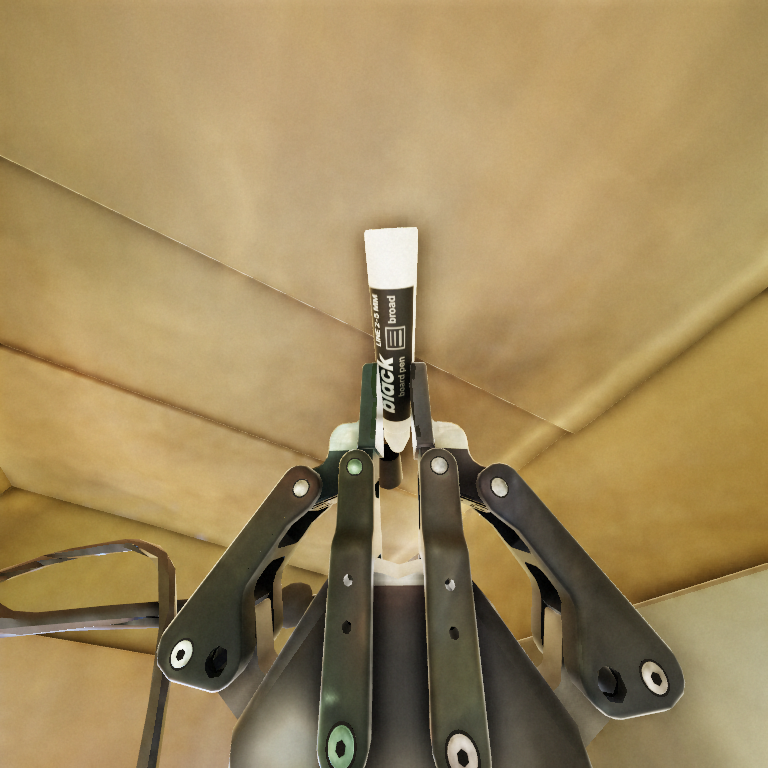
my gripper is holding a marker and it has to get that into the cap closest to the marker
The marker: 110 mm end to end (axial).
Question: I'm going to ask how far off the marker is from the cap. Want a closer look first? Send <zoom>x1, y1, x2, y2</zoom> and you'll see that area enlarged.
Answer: <zoom>330, 390, 460, 520</zoom>
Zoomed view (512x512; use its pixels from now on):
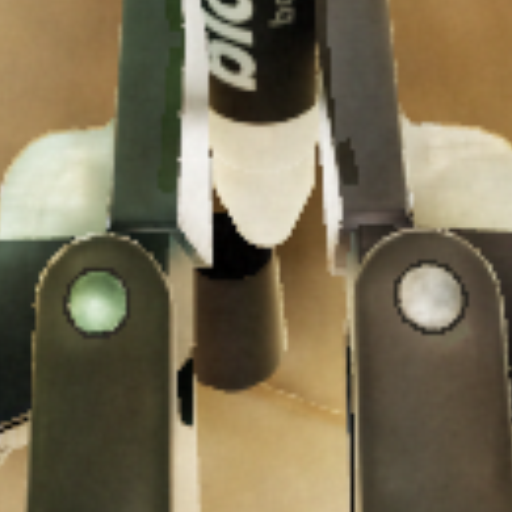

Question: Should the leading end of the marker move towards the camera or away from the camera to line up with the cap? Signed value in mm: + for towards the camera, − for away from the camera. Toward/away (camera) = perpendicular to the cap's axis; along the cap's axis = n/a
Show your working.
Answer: Leading end at (265, 225), cap at (227, 246)
Gap along the axis ≈ 8.2 mm
Pushed straight in, it lands at (265, 263)
Its miss has a component of 17.5 px towards the camera
Scale that way ≈ 4.8 px/mm
Offset = 17.5 / 4.8 = 3.6 mm
=> -3.6

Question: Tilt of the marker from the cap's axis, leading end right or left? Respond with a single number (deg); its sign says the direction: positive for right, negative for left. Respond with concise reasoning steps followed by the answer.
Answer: Leading end at (265, 225)
30 mm back along its center line: (260, 72)
If it were straight, that would be at (264, 64)
The difference has a component of 3.9 px left
At about 7.4 px/mm, that's 3.9 / 7.4 = 0.5 mm
Its back end leans asin(0.5 / 30) = 1° that way, so its leading end points right
=> +1

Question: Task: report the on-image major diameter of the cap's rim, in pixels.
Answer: 92 px

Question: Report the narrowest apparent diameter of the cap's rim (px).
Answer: 69 px

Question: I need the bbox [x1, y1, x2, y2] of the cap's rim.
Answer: [181, 213, 273, 282]

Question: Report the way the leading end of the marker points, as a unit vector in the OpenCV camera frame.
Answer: [0.05, 0.83, 0.56]

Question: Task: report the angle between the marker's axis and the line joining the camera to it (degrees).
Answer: 41°

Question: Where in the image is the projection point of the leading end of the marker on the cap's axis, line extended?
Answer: (226, 208)
